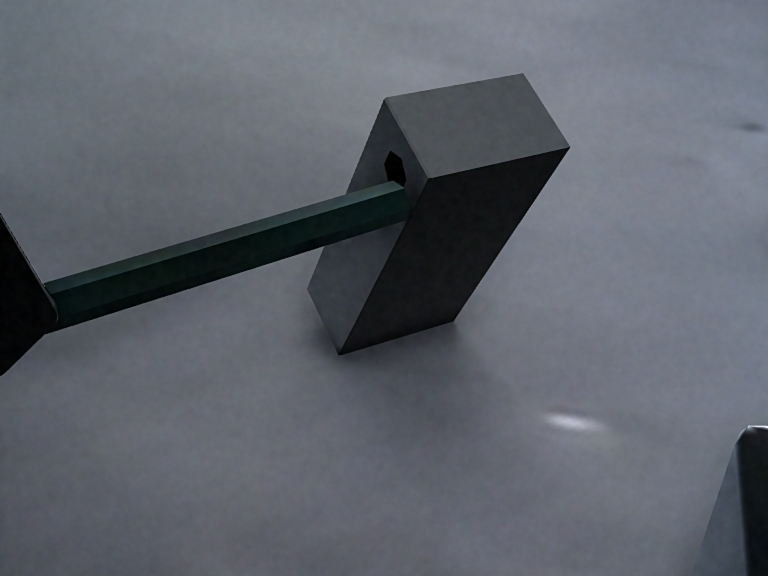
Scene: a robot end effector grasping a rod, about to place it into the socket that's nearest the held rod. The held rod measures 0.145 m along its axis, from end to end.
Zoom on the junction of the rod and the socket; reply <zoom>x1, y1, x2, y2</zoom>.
<zoom>240, 80, 480, 320</zoom>
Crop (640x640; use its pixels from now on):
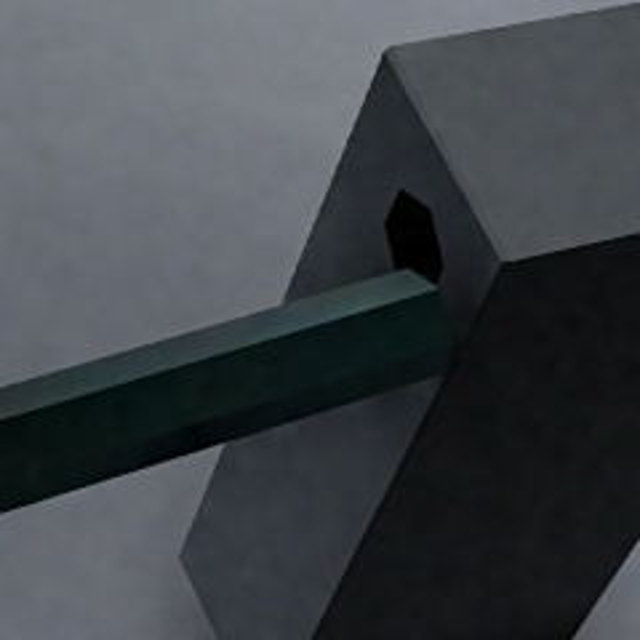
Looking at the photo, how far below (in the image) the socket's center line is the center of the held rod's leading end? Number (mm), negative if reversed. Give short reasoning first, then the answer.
Leading end at (424, 321), socket at (413, 245)
Gap along the axis ≈ 2.9 mm
Pushed straight in, it lands at (459, 313)
Its miss has a component of 76.5 px toward the bottom of the picture
Scale that way ≈ 13.77 px/mm
Offset = 76.5 / 13.77 = 5.6 mm
Answer: 5.6
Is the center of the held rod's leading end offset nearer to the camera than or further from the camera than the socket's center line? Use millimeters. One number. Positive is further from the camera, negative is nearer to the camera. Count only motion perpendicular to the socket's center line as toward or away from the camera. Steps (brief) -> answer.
Leading end at (424, 321), socket at (413, 245)
Gap along the axis ≈ 2.9 mm
Pushed straight in, it lands at (459, 313)
Its miss has a component of 29.7 px nearer to the camera
Scale that way ≈ 6.6 px/mm
Offset = 29.7 / 6.6 = 4.5 mm
Answer: -4.5
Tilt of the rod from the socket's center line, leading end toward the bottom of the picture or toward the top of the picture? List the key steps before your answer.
Leading end at (424, 321)
30 mm back along its center line: (45, 436)
If it were straight, that would be at (38, 410)
The difference has a component of 27.3 px toward the bottom of the picture
At about 15.0 px/mm, that's 27.3 / 15.0 = 1.8 mm
Its rear end leans asin(1.8 / 30) = 3° that way, so its leading end points toward the top of the picture
Answer: up
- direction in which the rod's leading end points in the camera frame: [0.85, -0.30, 0.44]
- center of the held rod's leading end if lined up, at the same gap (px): (379, 252)
